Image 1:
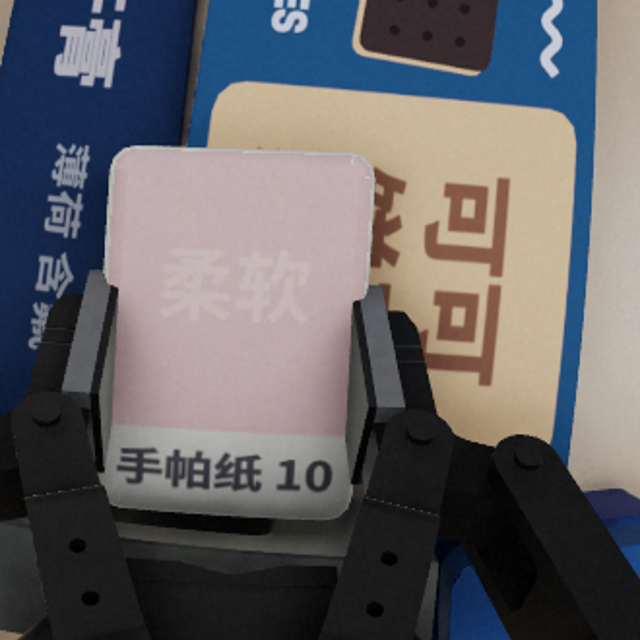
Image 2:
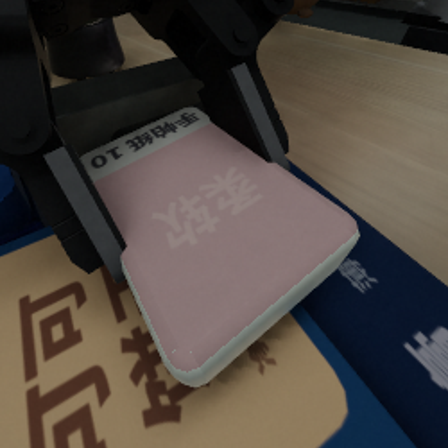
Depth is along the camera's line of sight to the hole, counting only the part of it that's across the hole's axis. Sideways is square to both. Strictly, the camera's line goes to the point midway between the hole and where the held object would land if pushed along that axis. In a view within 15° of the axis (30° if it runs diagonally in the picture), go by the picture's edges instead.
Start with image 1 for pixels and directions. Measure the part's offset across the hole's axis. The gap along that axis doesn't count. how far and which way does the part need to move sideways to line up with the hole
15.1 mm left

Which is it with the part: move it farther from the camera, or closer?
Move it farther from the camera, 4.5 mm.
